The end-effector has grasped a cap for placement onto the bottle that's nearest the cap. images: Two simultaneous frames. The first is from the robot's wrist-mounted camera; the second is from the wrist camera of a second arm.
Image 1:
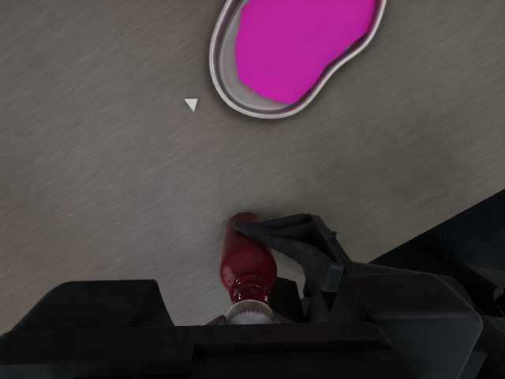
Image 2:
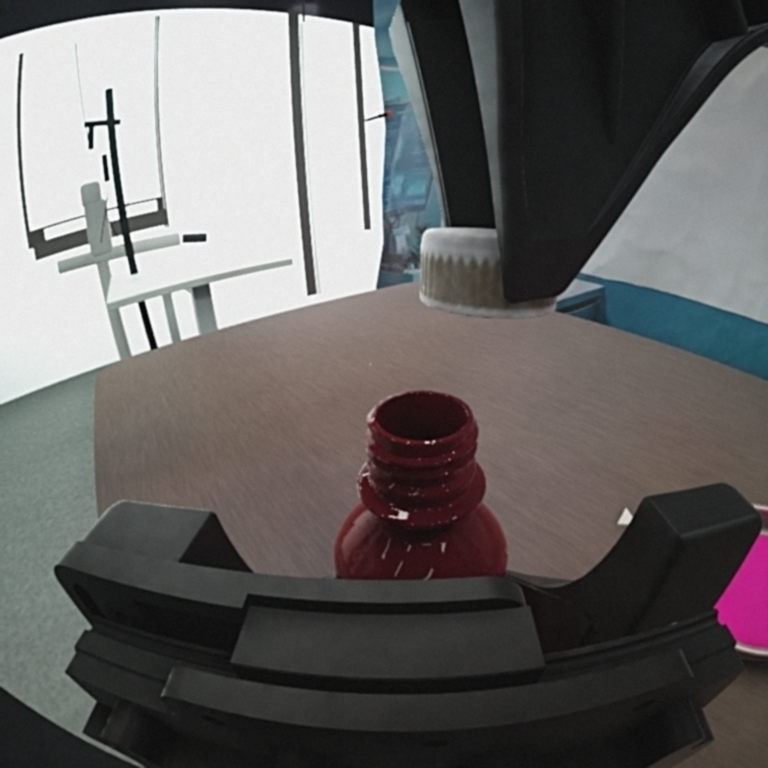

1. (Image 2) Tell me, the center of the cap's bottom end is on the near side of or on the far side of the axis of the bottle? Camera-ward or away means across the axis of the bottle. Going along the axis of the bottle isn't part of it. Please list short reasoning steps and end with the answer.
Image 2: leading end at [488, 300], bottle at [422, 413]
Image 1: leading end at [249, 320], bottle at [251, 311]
Let g be the gap along the axis, d the offset away from image 2's camera, and s the offset to the right in image 2
s ≈ 14.4 mm
In image 2 it looks 24.8 mm out along the axis: 0.86 g + 0.51 d - 0.05 s = 24.8
In image 1 it looks -1.6 mm across the axis (right is positive): -0.94 d + 0.35 s = -1.6
Solving: g = 25.5 mm, d = 7.1 mm
=> Far side
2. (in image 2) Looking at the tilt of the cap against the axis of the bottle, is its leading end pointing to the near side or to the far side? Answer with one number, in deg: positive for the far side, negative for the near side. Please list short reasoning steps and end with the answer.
If it were straight, the cap would be seen about 76° from end-on
It's seen about 77° from end-on
Its tail end leans 77 - 76 = 1° to the far side, so its leading end points to the near side
=> -1
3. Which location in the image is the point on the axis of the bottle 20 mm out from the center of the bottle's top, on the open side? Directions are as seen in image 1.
[253, 333]
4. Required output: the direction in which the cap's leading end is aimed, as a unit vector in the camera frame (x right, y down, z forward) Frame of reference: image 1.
[-0.04, -0.23, 0.97]
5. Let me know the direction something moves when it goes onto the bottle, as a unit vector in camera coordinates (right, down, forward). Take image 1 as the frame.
[-0.06, -0.26, 0.96]
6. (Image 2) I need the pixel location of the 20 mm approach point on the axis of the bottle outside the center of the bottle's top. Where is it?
[421, 332]
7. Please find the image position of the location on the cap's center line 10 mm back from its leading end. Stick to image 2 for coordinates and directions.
[490, 255]
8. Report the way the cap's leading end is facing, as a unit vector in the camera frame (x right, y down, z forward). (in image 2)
[0.02, 0.90, 0.43]
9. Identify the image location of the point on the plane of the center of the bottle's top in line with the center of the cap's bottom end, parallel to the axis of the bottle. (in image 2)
[482, 401]
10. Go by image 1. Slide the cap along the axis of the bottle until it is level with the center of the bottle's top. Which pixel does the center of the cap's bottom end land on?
[247, 292]
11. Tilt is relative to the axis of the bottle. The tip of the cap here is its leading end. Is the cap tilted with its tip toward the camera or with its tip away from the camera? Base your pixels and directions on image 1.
It's tilted 2° with its tip away from the camera.
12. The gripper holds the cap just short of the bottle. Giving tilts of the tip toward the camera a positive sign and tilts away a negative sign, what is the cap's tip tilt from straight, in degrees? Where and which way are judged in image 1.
-2°
